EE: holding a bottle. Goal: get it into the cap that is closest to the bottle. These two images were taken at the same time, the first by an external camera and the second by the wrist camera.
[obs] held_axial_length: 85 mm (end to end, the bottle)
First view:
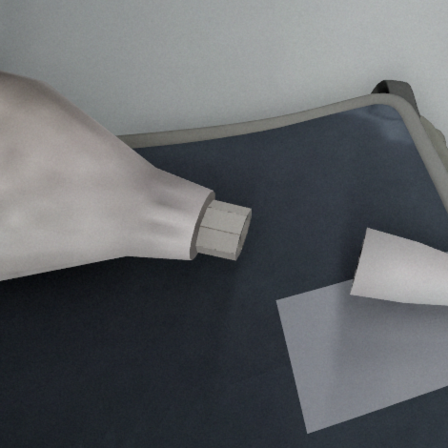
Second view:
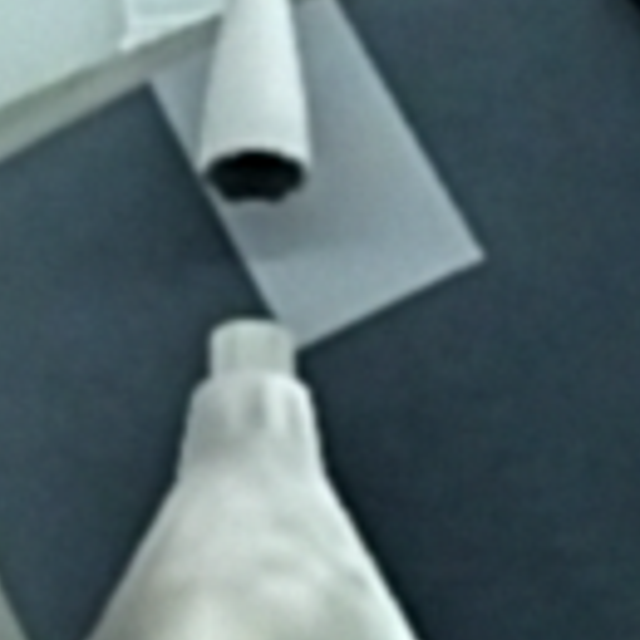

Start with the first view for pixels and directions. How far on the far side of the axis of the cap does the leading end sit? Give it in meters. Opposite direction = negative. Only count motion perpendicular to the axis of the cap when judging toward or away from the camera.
0.000

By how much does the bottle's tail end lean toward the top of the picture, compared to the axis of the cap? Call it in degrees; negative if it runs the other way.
+0.4

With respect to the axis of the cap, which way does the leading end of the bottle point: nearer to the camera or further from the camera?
Further

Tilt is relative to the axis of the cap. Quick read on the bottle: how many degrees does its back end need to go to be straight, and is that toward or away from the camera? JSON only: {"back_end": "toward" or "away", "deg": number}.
{"back_end": "away", "deg": 2.1}
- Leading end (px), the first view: [243, 234]
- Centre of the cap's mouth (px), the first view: [358, 260]
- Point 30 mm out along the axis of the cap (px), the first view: [225, 231]
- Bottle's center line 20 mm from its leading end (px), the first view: [148, 212]
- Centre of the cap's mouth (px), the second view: [255, 176]
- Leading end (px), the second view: [251, 340]
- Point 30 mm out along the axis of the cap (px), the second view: [253, 365]
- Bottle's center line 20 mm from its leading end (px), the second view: [251, 472]
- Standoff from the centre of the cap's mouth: 0.026 m
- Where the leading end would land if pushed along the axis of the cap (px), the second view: [253, 177]
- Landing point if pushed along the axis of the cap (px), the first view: [358, 259]

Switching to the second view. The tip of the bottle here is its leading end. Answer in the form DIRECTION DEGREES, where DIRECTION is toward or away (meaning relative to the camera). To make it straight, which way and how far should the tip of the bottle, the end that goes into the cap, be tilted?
toward 2.1

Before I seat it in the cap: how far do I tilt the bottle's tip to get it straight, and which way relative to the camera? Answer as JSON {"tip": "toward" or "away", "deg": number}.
{"tip": "toward", "deg": 2.1}
